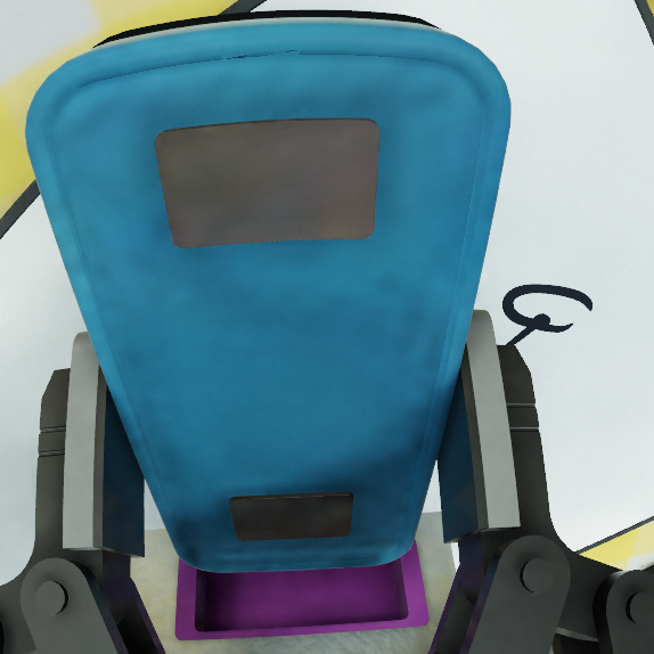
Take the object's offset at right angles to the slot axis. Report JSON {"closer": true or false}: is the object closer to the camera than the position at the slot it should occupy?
{"closer": false}
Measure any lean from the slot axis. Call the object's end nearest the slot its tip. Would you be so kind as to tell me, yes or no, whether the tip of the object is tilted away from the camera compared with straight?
No
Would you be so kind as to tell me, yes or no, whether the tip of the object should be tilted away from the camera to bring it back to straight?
Yes
